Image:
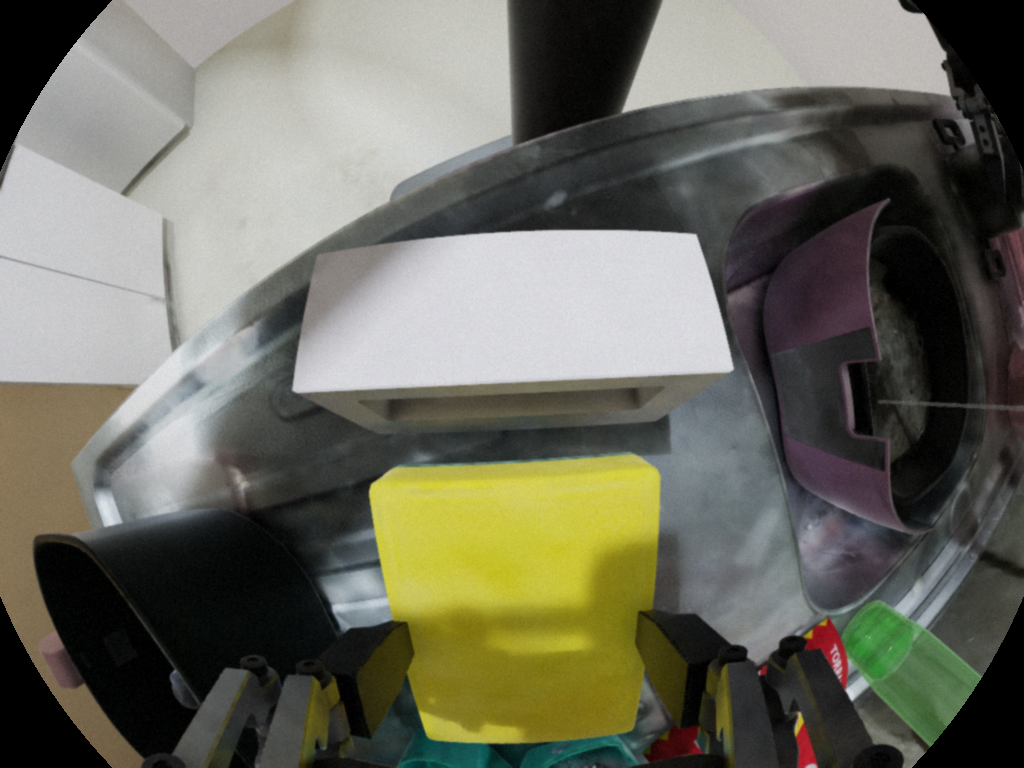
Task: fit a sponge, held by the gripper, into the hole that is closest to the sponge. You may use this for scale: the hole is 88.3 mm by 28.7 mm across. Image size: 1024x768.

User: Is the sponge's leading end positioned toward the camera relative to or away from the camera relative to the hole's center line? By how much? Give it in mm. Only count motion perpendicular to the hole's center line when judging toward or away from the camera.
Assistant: Away, 0.5 mm
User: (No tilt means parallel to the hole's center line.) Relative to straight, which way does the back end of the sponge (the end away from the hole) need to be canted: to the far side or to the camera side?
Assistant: Camera side
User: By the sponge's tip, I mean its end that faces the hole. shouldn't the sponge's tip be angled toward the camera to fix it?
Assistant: no
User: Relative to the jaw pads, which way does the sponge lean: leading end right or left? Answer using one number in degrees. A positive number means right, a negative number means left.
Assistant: 0
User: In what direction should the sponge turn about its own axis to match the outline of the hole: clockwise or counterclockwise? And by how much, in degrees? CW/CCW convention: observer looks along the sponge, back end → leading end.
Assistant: 0°
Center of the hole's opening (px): [511, 406]
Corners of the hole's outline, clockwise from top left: [355, 400], [667, 385], [638, 409], [388, 421]
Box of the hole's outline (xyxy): [355, 385, 667, 421]
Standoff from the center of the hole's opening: 18.7 mm
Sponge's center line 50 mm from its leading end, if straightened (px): [519, 631]
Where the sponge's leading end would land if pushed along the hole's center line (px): [510, 406]
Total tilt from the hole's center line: 19°
